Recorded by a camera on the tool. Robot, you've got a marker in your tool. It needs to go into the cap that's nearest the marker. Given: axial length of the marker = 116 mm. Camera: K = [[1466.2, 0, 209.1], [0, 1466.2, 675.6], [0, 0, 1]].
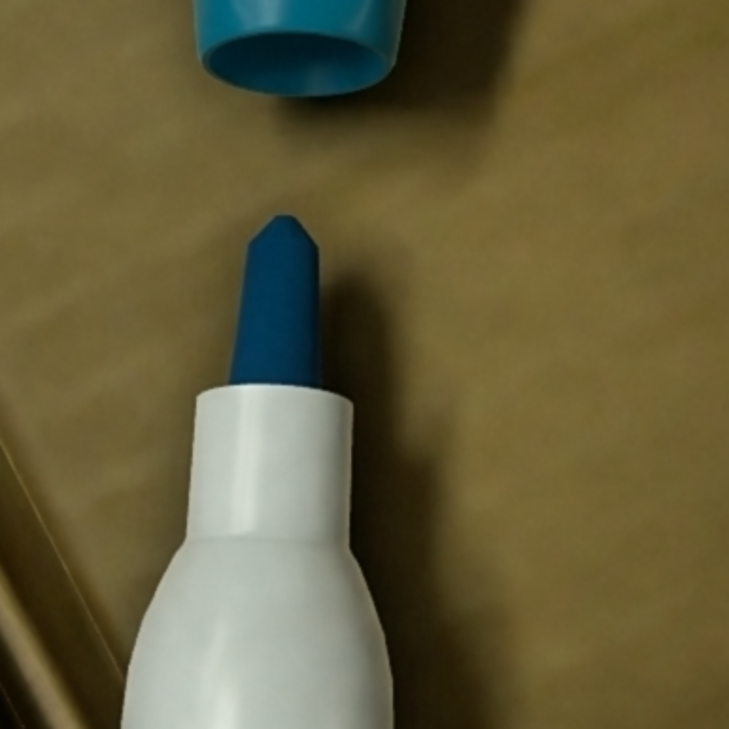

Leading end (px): (284, 218)
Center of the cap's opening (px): (295, 65)
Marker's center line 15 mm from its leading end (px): (272, 449)
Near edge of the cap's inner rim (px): (297, 33)
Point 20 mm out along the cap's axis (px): (279, 388)
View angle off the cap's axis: 71°
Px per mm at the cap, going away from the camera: 5.5
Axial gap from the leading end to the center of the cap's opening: 8.9 mm
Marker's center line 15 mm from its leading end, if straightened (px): (272, 452)
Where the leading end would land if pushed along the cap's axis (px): (291, 77)
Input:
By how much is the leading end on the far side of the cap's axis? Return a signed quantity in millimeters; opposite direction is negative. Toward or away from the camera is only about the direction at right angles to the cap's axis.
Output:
2.3
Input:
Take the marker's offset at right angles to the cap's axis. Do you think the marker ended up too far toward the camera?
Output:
No
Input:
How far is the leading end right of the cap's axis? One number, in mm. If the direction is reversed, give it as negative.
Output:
-0.2
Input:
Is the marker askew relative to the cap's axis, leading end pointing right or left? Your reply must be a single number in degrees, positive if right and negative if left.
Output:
0
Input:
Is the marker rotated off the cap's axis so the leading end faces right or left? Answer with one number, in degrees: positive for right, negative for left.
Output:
0
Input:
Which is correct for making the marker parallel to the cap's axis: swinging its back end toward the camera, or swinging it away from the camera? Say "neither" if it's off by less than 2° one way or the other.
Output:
Away
